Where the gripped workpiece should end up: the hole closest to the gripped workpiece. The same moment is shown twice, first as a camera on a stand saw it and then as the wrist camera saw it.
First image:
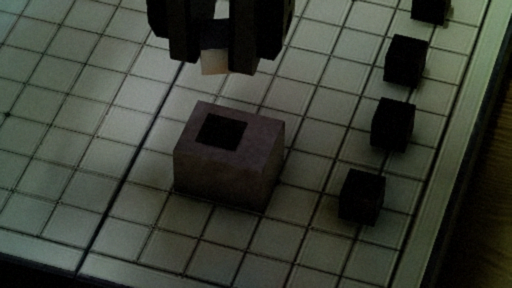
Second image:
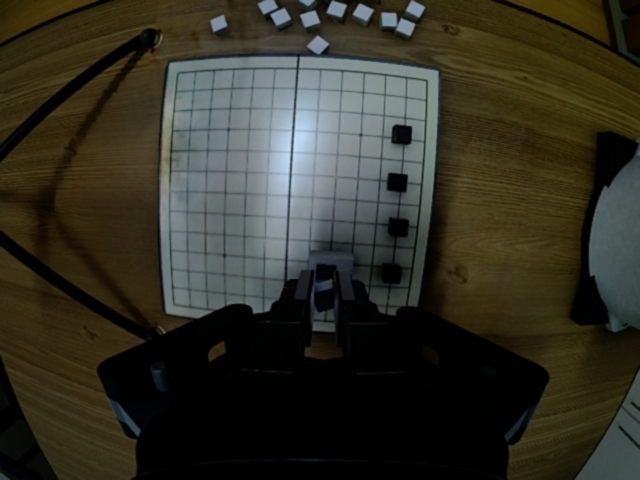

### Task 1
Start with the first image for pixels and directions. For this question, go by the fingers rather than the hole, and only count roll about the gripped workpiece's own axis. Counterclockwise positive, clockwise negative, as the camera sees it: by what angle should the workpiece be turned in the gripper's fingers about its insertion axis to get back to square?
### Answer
-20°
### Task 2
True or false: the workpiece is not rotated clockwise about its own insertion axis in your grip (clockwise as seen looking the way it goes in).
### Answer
True
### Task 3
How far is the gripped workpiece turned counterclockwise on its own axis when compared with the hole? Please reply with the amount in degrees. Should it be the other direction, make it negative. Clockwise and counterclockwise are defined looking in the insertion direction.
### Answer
+23
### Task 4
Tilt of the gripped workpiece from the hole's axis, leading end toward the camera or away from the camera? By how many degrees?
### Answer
Away, 5 degrees
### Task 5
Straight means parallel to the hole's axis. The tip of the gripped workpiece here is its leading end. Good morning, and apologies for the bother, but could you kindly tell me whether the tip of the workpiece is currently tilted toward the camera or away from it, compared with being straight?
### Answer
Away
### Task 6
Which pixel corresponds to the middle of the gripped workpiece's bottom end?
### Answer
(220, 59)
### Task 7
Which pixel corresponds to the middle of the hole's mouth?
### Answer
(221, 132)
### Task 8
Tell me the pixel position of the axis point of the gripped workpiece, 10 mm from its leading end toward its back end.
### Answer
(220, 35)
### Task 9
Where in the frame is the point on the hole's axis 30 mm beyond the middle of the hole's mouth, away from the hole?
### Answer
(221, 56)
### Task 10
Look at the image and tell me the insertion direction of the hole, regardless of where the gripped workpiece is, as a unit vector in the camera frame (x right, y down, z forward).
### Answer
[-0.01, 0.69, 0.73]
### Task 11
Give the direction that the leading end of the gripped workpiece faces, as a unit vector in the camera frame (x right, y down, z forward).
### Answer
[-0.01, 0.62, 0.79]
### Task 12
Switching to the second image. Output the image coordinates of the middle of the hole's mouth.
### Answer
(326, 274)
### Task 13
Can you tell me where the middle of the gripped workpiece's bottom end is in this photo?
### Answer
(325, 291)
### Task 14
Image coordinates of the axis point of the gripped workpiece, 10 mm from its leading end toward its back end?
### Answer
(325, 300)
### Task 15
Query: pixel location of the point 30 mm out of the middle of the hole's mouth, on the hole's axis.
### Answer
(325, 291)
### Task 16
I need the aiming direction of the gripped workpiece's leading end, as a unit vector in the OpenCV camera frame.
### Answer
[0.01, -0.28, 0.96]
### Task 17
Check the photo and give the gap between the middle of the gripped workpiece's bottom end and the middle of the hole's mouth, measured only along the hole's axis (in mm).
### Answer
29 mm
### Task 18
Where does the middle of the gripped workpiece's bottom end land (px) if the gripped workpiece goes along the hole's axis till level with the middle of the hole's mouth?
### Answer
(325, 274)
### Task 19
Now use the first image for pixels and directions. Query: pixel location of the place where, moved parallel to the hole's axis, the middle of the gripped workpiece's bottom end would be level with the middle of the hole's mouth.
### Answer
(220, 132)
